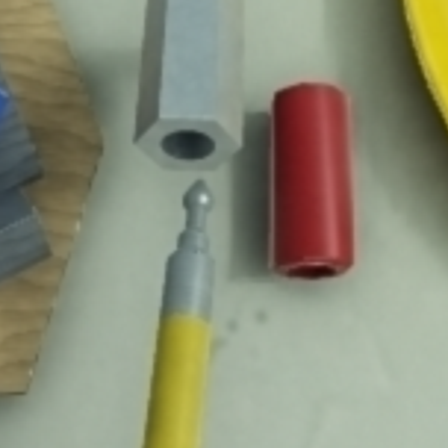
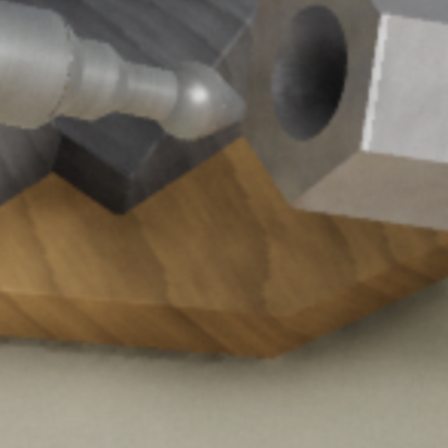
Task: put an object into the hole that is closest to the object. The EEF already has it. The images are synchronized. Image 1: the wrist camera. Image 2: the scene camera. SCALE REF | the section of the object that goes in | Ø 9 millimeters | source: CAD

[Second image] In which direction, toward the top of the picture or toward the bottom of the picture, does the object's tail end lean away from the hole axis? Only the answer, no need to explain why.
Up

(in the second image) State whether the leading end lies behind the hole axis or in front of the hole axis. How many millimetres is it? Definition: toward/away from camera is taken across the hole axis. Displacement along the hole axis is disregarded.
0.9 mm in front

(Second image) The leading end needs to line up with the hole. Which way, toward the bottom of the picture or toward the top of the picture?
Up

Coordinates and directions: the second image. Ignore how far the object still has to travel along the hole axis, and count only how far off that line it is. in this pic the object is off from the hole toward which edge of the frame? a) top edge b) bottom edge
b
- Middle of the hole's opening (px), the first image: (187, 145)
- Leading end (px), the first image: (200, 181)
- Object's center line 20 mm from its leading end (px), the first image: (190, 274)
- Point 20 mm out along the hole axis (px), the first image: (183, 237)
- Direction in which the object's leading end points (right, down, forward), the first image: [0.10, -0.78, 0.61]
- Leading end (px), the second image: (240, 111)
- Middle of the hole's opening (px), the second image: (309, 72)
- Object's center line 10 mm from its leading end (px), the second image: (128, 87)
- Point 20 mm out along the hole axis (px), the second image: (88, 38)
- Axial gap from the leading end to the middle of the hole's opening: 6.2 mm
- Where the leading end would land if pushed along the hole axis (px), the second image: (308, 121)
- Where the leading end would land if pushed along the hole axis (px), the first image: (201, 153)

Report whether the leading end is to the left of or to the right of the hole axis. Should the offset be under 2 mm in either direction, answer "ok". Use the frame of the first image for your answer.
Right

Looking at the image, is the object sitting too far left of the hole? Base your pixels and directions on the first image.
No
